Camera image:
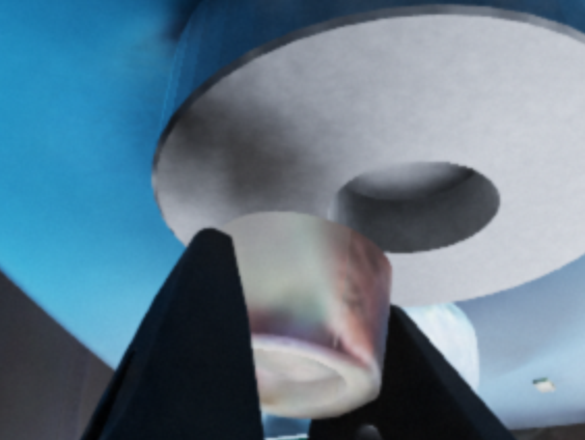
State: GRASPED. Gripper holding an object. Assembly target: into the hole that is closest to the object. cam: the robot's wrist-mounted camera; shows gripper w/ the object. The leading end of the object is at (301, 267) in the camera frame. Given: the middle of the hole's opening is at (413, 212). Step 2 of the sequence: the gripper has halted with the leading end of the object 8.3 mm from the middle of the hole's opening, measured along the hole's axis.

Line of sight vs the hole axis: 59 deg
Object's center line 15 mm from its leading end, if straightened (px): (299, 389)
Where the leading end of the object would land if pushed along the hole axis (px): (302, 207)
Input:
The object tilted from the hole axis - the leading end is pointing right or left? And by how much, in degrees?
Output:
Right, 8 deg
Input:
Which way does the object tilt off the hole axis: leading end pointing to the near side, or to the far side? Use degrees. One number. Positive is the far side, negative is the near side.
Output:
6
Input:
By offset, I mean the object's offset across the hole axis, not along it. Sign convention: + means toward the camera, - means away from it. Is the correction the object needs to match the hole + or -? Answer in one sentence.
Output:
The correction is -.
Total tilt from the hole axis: 10 deg
